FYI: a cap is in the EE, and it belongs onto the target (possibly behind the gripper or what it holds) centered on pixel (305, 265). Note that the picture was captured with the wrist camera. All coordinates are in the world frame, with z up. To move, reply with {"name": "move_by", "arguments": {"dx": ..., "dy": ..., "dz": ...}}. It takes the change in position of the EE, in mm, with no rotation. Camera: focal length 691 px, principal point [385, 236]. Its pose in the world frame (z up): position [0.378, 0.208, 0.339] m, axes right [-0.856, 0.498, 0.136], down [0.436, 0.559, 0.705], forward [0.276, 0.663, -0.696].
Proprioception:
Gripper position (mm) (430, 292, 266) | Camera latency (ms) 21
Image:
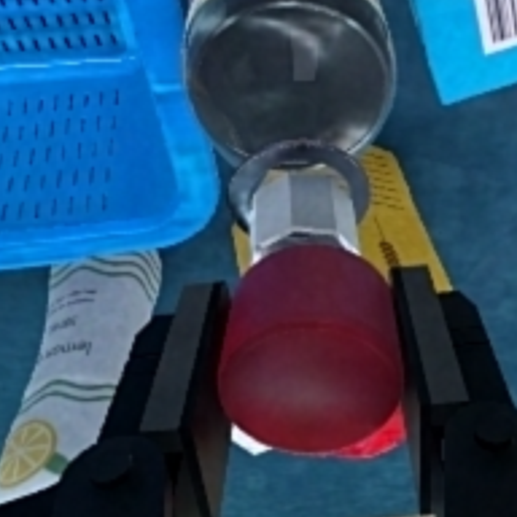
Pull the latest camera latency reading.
21 ms

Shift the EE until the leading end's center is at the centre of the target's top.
{"name": "move_by", "arguments": {"dx": 7, "dy": 10, "dz": -23}}

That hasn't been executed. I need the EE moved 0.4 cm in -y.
{"name": "move_by", "arguments": {"dx": 0, "dy": -4, "dz": 0}}
